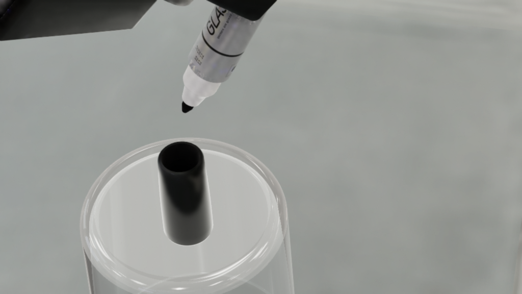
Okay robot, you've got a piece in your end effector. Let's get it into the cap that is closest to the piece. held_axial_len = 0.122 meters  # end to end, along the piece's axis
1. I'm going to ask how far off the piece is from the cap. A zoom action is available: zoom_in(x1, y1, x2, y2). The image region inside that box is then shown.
zoom_in(120, 40, 300, 220)
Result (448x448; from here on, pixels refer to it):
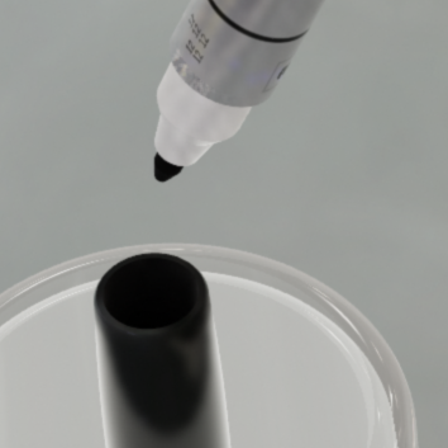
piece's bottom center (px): (159, 178)
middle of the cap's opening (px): (150, 293)
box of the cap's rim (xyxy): [102, 258, 198, 329]
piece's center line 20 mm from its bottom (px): (211, 83)
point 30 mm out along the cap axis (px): (133, 142)
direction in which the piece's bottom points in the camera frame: [-0.38, 0.63, 0.68]
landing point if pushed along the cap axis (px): (167, 247)
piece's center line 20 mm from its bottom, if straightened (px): (148, 75)
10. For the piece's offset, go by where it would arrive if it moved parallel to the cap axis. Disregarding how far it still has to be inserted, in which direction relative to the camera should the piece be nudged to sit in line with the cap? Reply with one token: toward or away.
toward
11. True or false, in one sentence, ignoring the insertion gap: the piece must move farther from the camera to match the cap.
False, it must not move farther from the camera.
